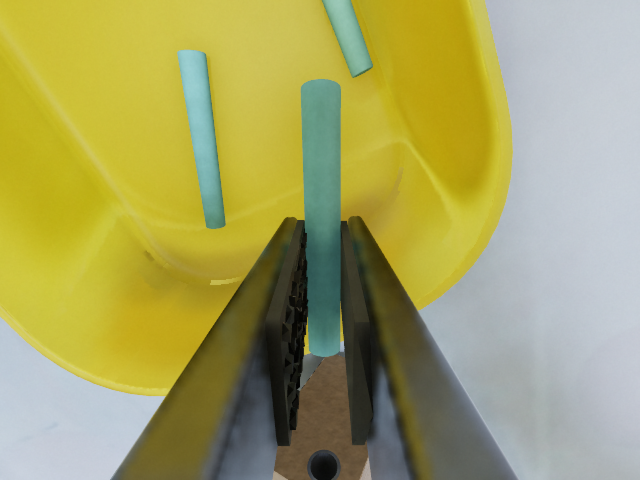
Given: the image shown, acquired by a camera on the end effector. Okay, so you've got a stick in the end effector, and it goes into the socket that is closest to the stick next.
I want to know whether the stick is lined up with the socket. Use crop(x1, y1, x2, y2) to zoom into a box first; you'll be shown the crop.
crop(150, 160, 470, 480)
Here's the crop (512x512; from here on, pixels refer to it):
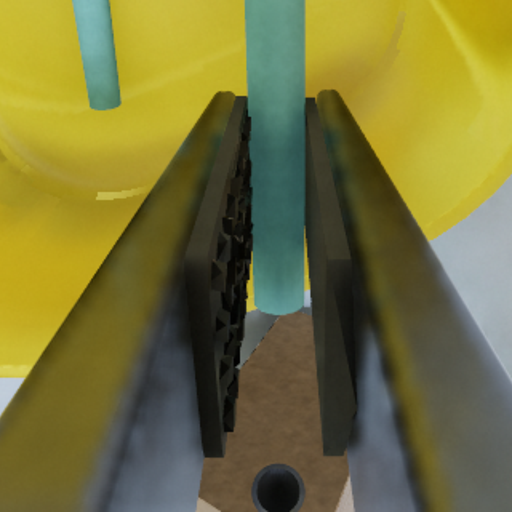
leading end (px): (279, 303)
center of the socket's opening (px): (278, 490)
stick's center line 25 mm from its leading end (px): (277, 167)
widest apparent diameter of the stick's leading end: 51 px
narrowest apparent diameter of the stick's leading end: 24 px
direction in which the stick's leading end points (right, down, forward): [0.02, 1.00, 0.09]
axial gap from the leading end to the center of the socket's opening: 65 mm

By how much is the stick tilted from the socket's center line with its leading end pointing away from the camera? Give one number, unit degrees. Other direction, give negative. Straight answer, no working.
-15

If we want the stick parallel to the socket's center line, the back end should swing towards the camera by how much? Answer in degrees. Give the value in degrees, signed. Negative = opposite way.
15

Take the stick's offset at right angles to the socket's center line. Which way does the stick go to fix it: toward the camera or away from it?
Away from the camera, 9 mm.
